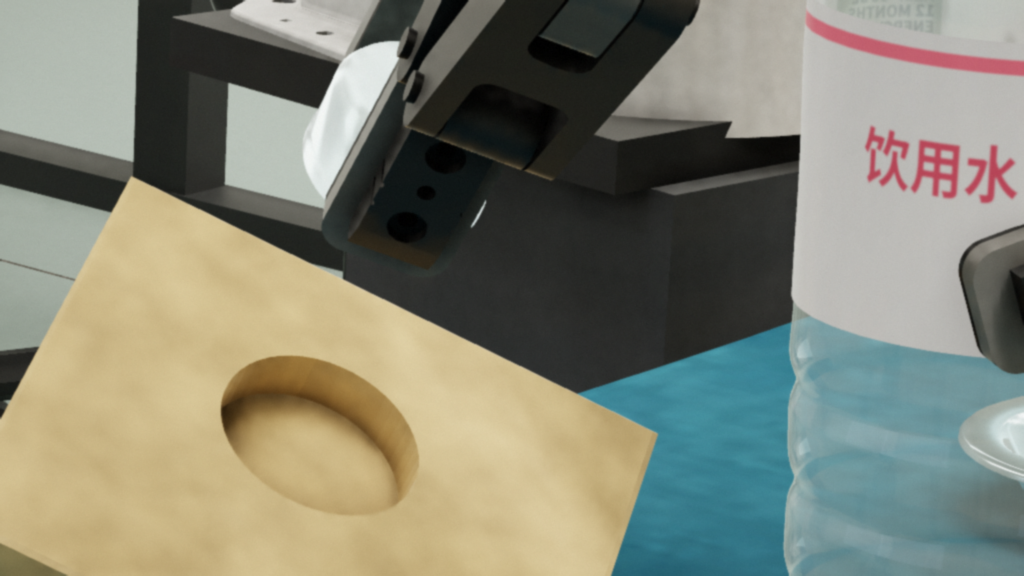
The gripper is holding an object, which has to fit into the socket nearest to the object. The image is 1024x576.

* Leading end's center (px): (390, 176)
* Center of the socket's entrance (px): (320, 434)
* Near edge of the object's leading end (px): (361, 230)
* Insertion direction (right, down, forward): [-0.38, 0.68, 0.62]
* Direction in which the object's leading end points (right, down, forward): [-0.38, 0.68, 0.63]
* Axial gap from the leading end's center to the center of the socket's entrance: 6.12 cm
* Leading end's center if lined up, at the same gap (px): (449, 192)
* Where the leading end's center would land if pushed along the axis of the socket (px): (265, 420)
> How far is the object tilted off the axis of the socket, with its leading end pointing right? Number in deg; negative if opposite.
0
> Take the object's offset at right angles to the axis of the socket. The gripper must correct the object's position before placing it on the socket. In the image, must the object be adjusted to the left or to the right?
To the right
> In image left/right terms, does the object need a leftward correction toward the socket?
No
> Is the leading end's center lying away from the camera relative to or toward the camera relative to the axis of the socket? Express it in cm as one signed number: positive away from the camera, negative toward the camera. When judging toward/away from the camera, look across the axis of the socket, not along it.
-0.35
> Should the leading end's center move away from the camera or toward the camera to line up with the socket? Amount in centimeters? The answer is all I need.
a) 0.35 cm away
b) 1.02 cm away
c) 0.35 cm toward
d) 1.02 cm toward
a
